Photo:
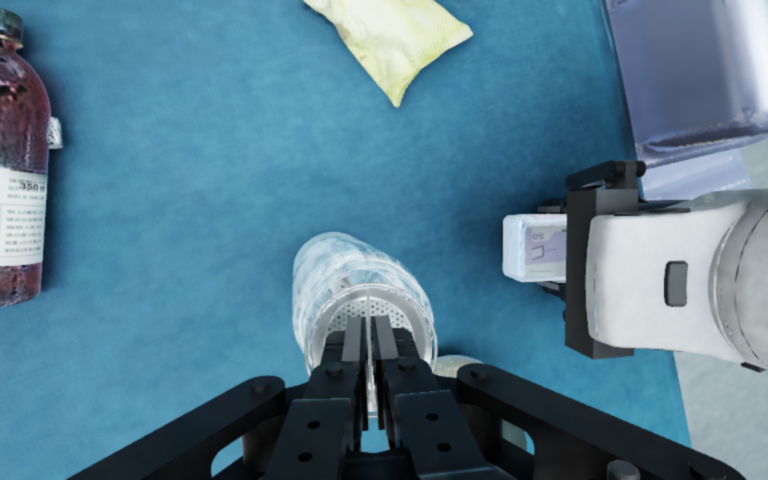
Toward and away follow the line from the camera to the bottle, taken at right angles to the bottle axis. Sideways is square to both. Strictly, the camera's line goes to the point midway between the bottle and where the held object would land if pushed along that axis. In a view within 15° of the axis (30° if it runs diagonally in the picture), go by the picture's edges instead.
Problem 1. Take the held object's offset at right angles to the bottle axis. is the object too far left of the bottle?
yes

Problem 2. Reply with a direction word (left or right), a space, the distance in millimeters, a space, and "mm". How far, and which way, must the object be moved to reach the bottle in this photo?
right 3.0 mm

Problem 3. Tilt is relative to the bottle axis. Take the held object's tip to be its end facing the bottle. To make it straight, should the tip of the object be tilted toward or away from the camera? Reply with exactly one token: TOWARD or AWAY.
TOWARD

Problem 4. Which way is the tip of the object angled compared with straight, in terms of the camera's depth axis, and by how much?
Away from the camera, 10°

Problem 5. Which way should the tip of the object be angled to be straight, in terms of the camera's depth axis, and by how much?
Toward the camera, 10°
